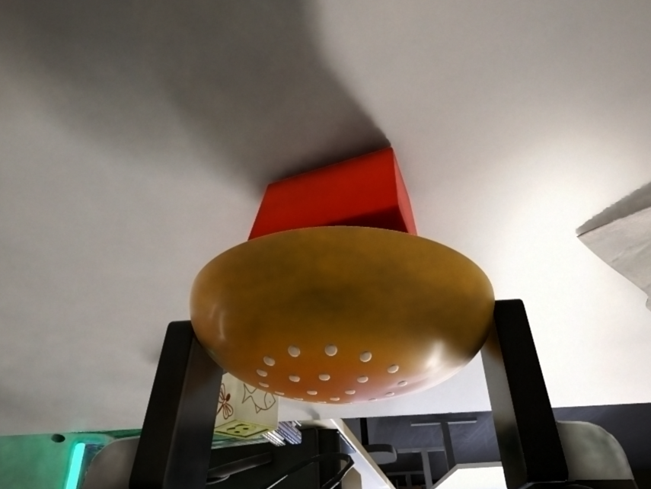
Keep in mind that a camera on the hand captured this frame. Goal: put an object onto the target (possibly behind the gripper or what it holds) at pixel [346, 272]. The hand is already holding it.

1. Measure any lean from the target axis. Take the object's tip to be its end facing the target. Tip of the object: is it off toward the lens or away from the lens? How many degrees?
Toward the lens, 3°
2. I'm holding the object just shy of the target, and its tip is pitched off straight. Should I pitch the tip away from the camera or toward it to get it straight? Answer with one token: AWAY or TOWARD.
AWAY
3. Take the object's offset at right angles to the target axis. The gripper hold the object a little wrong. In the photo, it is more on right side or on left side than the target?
Left side
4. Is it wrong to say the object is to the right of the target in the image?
Yes
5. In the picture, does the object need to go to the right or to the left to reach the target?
It needs to go to the right.
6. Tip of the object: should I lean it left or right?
Left.
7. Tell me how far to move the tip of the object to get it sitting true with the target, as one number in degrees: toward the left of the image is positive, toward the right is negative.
3°
